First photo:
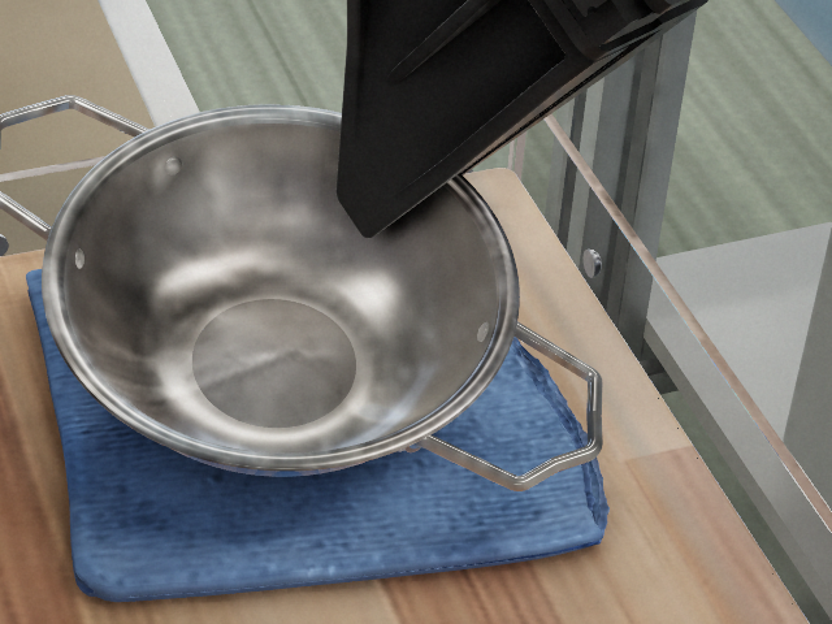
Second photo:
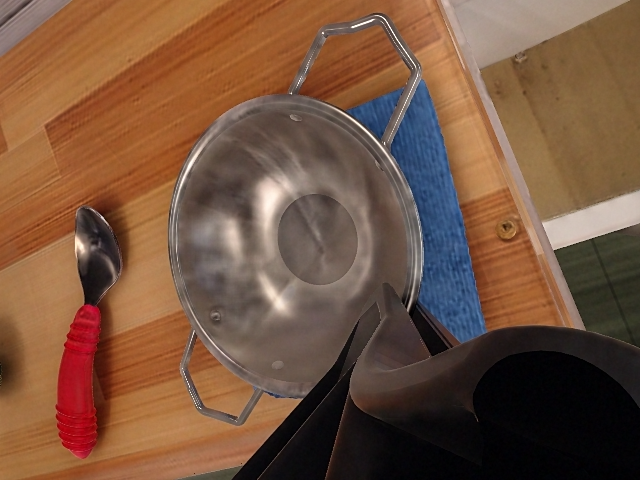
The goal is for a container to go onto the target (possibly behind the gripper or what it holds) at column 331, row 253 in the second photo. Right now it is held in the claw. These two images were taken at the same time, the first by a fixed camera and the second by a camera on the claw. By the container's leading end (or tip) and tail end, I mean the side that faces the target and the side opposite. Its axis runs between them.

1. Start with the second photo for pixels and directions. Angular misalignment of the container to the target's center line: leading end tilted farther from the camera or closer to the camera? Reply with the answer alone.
Closer

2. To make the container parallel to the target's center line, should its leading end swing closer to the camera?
No

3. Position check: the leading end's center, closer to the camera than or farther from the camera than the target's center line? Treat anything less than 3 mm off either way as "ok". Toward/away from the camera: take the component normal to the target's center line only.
ok

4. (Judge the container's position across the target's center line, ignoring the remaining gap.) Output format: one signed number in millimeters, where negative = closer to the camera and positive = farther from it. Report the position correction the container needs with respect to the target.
-1.2

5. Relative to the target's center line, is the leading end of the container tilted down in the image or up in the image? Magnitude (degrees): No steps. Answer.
0°
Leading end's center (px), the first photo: (274, 363)
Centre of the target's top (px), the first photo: (302, 391)
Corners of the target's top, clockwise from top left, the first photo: (24, 265), (483, 216), (612, 531), (80, 605)
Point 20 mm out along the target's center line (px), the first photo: (304, 322)
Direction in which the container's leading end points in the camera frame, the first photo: [-0.10, 0.64, 0.76]
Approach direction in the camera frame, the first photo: [-0.06, 0.75, 0.66]
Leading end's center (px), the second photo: (316, 239)
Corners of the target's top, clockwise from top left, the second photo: (195, 161), (427, 76), (502, 367), (253, 397)
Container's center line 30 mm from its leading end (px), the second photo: (270, 250)
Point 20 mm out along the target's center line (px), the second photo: (314, 258)
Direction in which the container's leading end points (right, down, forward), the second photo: [0.48, -0.11, 0.87]
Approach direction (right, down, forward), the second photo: [0.33, -0.07, 0.94]
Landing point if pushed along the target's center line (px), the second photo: (324, 238)
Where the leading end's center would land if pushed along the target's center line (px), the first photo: (273, 398)

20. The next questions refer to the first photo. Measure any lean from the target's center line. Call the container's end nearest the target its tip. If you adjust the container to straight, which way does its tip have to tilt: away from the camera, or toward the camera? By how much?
Toward the camera, 9 degrees

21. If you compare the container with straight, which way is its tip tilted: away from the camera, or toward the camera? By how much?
Away from the camera, 9 degrees

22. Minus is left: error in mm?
-6.3 mm

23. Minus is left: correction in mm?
6.3 mm
